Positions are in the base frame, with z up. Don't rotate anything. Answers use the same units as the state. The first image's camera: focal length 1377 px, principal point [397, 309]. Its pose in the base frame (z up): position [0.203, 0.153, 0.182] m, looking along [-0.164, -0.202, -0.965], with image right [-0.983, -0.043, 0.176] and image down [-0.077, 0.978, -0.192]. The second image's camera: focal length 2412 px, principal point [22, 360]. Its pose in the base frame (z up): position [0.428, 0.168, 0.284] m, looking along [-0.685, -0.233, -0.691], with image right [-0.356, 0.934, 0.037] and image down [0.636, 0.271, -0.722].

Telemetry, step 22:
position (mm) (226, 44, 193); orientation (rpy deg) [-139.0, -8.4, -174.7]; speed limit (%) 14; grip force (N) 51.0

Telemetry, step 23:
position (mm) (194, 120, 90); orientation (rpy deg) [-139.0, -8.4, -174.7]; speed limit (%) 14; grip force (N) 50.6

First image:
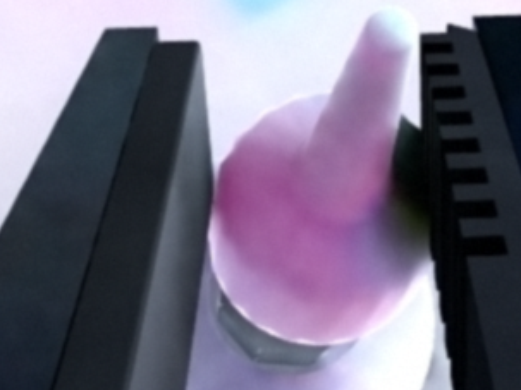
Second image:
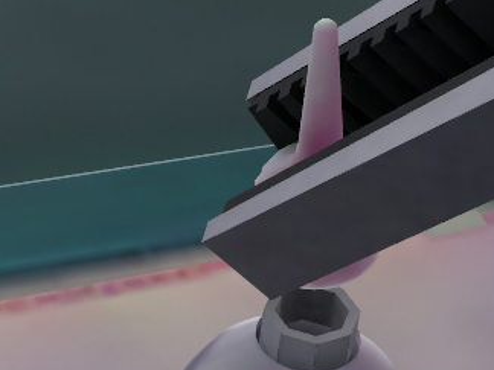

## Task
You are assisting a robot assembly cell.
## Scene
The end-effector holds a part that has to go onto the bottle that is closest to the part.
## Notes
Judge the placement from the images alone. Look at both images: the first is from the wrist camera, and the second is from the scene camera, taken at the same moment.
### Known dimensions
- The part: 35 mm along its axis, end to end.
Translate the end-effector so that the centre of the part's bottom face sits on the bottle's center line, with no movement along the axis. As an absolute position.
(195, 121, 90)

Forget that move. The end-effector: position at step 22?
(226, 44, 193)

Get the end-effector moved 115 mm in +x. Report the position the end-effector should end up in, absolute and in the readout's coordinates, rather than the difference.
(309, 120, 90)
